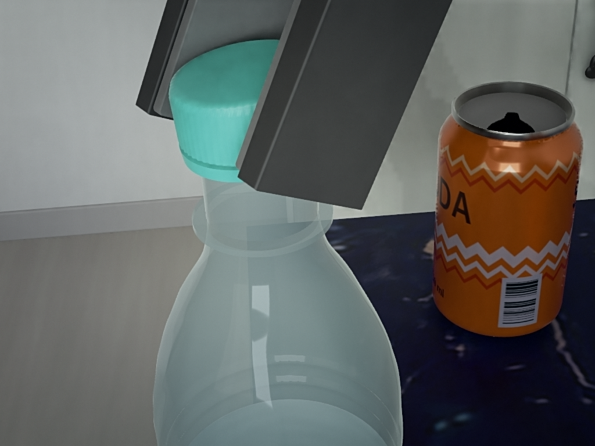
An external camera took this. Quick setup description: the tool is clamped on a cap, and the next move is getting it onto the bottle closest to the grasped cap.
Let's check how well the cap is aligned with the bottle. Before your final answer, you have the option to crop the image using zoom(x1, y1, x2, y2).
zoom(130, 20, 440, 330)
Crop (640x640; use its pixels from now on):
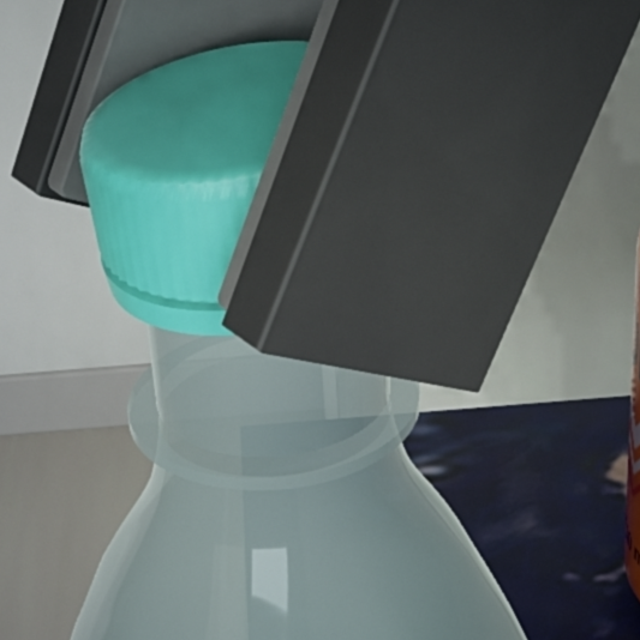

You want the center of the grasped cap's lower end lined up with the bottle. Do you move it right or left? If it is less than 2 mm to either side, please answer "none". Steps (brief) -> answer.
Lower end at (264, 248), bottle at (273, 391)
Gap along the axis ≈ 17.2 mm
Pushed straight on, it lands at (275, 387)
Its miss has a component of 2.7 px right
Scale that way ≈ 9.13 px/mm
Offset = 2.7 / 9.13 = 0.3 mm
Final answer: none

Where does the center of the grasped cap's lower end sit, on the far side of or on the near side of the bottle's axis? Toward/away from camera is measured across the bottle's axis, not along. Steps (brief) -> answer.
Lower end at (264, 248), bottle at (273, 391)
Gap along the axis ≈ 17.2 mm
Pushed straight on, it lands at (275, 387)
Its miss has a component of 3.7 px to the far side
Scale that way ≈ 4.79 px/mm
Offset = 3.7 / 4.79 = 0.8 mm
Final answer: far side

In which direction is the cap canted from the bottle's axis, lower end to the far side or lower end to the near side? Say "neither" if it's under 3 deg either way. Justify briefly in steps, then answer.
Lower end at (264, 248)
10 mm back along its center line: (246, 164)
If it were straight, that would be at (257, 161)
The difference has a component of 1.1 px to the near side
At about 4.16 px/mm, that's 1.1 / 4.16 = 0.3 mm
Its rear end leans asin(0.3 / 10) = 2° that way, so its lower end points to the far side
Final answer: neither

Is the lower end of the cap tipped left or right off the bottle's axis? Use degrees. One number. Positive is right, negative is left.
6
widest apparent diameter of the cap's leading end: 319 px
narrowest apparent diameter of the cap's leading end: 154 px
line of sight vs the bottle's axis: 58 deg
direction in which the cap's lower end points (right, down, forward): [0.15, 0.81, 0.56]
